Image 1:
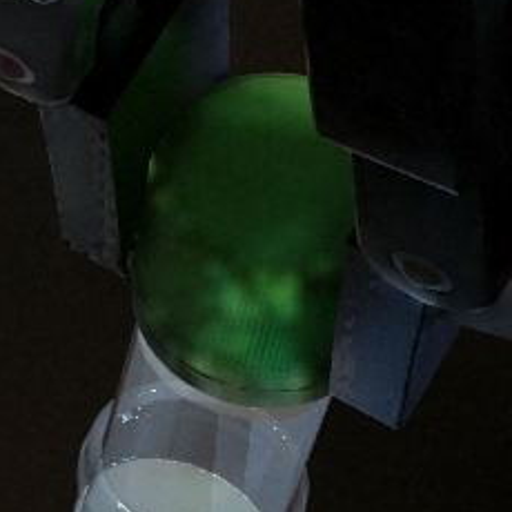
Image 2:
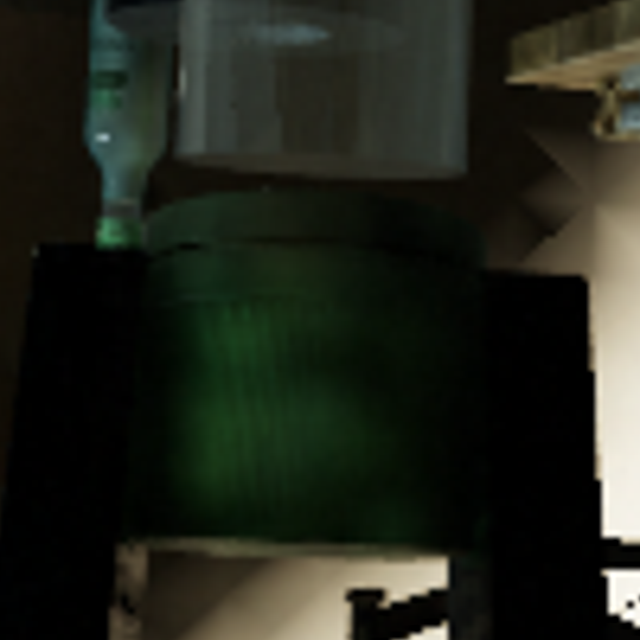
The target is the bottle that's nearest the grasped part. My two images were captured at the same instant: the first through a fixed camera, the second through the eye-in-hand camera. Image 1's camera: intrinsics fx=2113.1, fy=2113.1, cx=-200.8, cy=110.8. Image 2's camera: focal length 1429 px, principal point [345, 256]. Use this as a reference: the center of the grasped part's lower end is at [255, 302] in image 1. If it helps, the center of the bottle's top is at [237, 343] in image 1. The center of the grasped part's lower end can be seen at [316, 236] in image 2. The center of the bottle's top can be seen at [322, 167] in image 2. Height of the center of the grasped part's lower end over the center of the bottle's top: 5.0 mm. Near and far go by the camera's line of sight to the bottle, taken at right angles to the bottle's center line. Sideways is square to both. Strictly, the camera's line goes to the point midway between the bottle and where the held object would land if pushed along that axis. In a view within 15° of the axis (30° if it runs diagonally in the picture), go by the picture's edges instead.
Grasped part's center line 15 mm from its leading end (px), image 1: [275, 216]
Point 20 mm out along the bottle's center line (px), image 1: [284, 199]
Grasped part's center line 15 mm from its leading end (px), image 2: [305, 441]
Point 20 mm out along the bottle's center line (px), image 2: [308, 444]
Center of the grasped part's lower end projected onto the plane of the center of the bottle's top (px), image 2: [319, 168]
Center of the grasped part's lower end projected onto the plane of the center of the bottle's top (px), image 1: [244, 336]

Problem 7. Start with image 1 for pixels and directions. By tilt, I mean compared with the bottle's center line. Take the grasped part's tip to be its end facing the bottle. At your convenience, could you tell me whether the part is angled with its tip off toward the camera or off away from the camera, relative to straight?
Away

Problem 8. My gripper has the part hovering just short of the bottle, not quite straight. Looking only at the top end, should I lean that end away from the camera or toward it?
Away from the camera.

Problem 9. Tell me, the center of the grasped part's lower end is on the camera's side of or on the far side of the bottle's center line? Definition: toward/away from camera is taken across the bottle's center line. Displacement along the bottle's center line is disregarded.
Far side

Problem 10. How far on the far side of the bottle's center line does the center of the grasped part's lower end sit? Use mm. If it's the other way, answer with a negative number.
1

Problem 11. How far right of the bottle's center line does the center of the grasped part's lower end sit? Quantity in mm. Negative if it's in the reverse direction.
0

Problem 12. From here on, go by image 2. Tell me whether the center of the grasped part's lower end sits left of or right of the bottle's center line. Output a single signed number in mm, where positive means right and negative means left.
0
